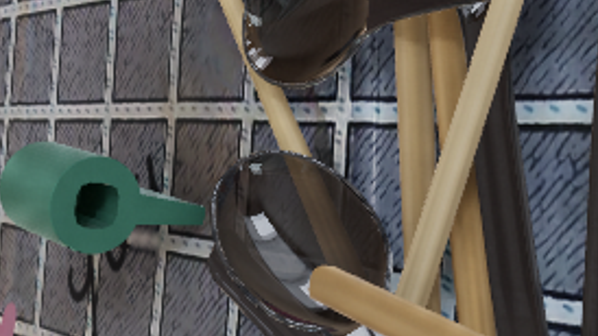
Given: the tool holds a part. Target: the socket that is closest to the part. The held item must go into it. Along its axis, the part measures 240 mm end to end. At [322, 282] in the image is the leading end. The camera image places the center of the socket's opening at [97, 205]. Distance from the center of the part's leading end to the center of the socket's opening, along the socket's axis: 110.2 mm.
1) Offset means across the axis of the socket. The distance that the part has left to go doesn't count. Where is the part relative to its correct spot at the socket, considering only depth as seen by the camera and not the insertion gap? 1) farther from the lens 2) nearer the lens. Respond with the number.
2

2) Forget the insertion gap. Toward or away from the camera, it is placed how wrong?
Too much toward the camera

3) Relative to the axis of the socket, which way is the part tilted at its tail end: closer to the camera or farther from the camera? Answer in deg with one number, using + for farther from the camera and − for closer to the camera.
-1.4

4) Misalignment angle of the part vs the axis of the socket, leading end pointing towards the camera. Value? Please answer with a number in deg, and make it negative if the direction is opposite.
-1.4
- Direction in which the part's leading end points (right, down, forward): [-0.57, -0.20, 0.80]
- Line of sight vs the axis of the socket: 26.9°
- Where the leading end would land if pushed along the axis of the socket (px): [89, 201]
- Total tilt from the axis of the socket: 4.2°
